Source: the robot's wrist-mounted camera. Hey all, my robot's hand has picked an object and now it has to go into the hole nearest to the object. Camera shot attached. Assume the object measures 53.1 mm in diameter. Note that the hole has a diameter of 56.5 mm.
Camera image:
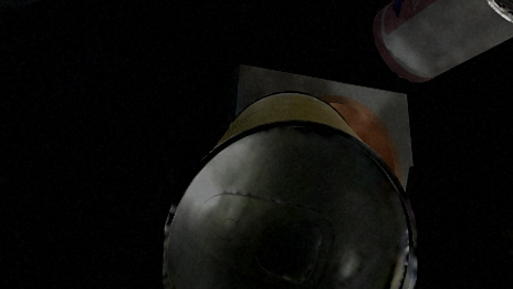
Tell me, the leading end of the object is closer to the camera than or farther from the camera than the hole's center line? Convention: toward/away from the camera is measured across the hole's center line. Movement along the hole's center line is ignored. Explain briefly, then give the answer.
Leading end at (289, 160), hole at (342, 165)
Gap along the axis ≈ 19.9 mm
Pushed straight in, it lands at (270, 169)
Its miss has a component of 69.1 px closer to the camera
Scale that way ≈ 2.07 px/mm
Offset = 69.1 / 2.07 = 33.4 mm
Answer: closer

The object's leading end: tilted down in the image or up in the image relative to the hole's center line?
up

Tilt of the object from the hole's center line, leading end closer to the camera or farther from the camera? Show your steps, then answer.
Leading end at (289, 160)
50 mm back along its center line: (290, 198)
If it were straight, that would be at (354, 129)
The difference has a component of 71.9 px closer to the camera
At about 2.99 px/mm, that's 71.9 / 2.99 = 24.0 mm
Its tail end leans asin(24.0 / 50) = 29° that way, so its leading end points farther from the camera
Answer: farther
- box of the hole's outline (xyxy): [284, 103, 394, 234]
